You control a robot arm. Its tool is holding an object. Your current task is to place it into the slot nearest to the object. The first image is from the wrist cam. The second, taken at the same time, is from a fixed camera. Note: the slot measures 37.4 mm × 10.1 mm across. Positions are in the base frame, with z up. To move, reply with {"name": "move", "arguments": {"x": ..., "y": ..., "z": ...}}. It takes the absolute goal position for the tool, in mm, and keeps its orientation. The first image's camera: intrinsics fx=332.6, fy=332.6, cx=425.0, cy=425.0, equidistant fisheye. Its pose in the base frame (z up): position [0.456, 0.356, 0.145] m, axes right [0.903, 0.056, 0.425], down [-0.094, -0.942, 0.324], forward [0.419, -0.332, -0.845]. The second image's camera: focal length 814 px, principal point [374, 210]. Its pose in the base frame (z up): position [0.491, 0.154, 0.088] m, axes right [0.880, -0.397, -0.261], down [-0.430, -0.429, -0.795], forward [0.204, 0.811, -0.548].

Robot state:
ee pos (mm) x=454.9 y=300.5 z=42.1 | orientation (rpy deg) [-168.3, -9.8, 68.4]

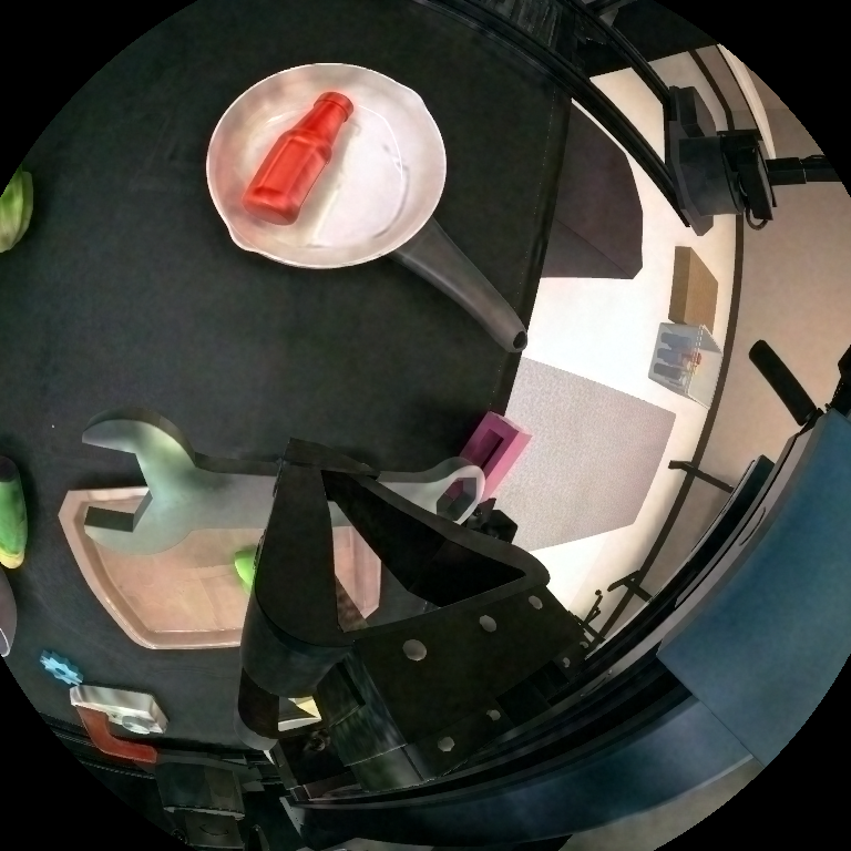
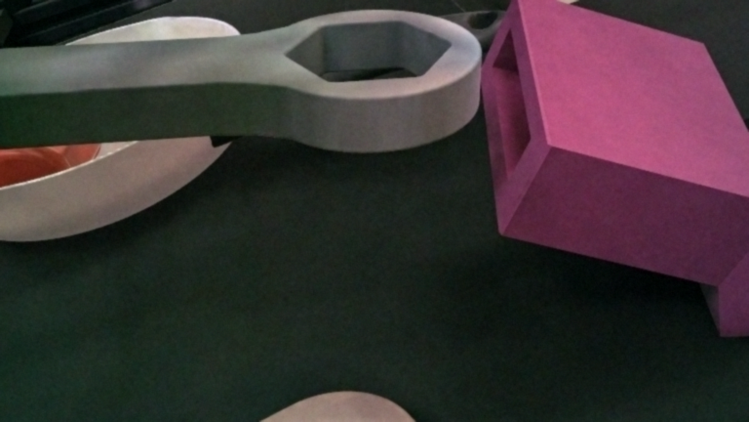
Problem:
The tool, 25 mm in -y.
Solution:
{"name": "move", "arguments": {"x": 454.9, "y": 275.5, "z": 42.1}}
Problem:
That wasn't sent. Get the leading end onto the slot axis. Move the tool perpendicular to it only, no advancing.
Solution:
{"name": "move", "arguments": {"x": 455.7, "y": 315.0, "z": 33.8}}
